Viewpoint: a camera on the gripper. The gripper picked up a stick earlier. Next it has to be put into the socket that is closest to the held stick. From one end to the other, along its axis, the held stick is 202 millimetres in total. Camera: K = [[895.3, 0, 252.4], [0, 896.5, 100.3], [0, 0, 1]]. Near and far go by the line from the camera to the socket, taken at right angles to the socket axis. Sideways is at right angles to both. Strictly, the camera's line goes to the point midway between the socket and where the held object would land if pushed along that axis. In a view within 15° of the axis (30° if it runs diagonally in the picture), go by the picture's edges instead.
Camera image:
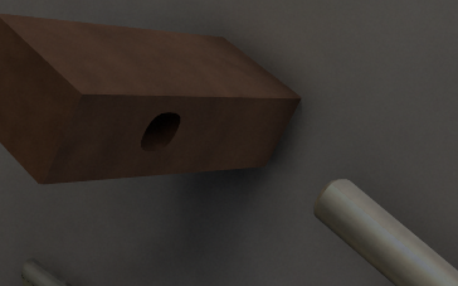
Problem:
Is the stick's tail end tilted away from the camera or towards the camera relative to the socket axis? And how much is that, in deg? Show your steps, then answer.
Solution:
Leading end at (328, 194)
10 mm back along its center line: (380, 237)
If it were straight, that would be at (380, 238)
The difference has a component of 0.3 px towards the camera
At about 2.5 px/mm, that's 0.3 / 2.5 = 0.1 mm
Its tail end leans asin(0.1 / 10) = 1° that way, so its leading end points away from the camera
=> towards, 1°

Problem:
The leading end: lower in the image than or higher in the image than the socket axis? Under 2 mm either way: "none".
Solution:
higher

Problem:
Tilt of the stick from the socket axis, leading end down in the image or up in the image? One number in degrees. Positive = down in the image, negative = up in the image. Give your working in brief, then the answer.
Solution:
Leading end at (328, 194)
10 mm back along its center line: (380, 237)
If it were straight, that would be at (380, 238)
The difference has a component of 0.1 px up in the image
At about 7.33 px/mm, that's 0.1 / 7.33 = 0.0 mm
Its tail end leans asin(0.0 / 10) = 0° that way
=> 0

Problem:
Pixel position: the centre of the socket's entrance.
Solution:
(160, 132)

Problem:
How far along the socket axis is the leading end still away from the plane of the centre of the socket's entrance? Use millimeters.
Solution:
29.1 mm

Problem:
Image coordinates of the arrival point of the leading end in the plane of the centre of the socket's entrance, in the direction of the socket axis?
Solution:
(198, 86)
